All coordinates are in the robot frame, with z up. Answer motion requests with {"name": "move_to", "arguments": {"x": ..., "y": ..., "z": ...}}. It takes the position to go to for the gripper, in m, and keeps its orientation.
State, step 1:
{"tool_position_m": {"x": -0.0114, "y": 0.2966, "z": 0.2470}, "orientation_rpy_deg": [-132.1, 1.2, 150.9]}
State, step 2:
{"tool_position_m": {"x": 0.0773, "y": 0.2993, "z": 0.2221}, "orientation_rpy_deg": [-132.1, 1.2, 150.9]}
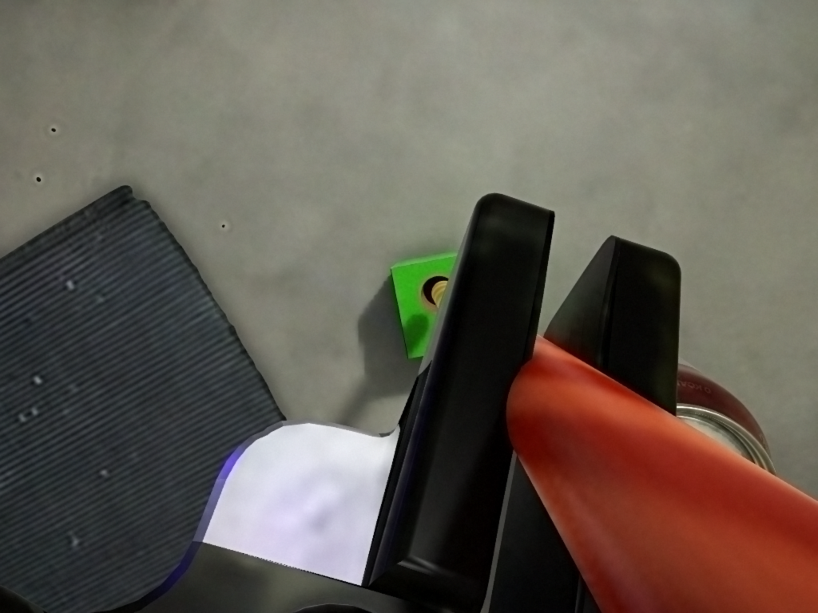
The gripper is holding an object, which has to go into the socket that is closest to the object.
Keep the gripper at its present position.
{"name": "move_to", "arguments": {"x": 0.0773, "y": 0.2993, "z": 0.2221}}

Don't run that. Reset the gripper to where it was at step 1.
{"name": "move_to", "arguments": {"x": -0.0114, "y": 0.2966, "z": 0.2470}}
